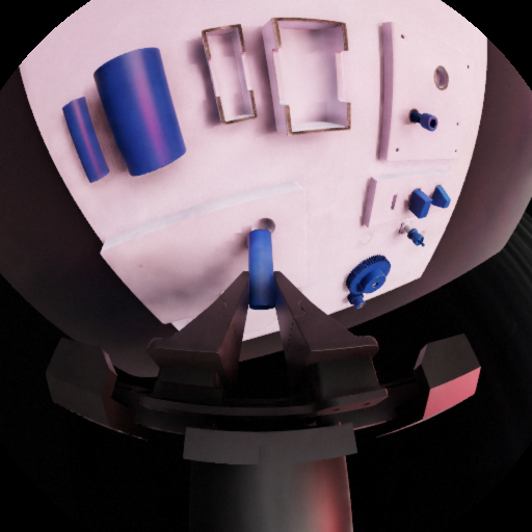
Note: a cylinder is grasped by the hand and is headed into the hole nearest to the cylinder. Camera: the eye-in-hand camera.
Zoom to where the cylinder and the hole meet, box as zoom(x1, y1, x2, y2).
zoom(190, 220, 310, 340)
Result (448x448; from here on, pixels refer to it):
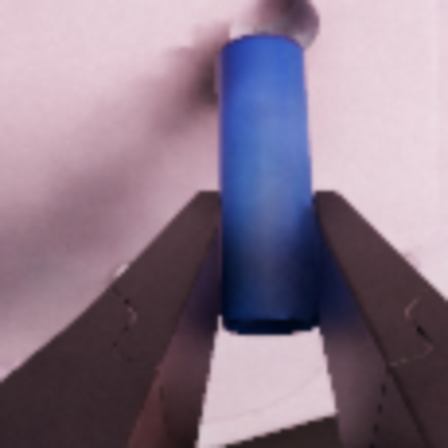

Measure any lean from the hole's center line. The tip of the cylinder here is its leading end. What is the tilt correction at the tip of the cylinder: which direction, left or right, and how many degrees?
Left, 17°

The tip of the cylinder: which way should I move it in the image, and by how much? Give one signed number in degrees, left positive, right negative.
17°

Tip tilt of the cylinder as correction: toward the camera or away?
As correction, the tip should be tilted 18° away from the camera.

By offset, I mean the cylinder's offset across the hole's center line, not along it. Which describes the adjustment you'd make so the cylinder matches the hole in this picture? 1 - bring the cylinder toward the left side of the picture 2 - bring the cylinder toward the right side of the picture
2
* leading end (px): (261, 53)
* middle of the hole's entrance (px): (275, 30)
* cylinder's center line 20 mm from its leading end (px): (264, 156)
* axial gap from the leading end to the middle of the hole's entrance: 5.8 mm
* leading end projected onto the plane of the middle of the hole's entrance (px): (253, 34)
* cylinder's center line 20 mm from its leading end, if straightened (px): (289, 128)
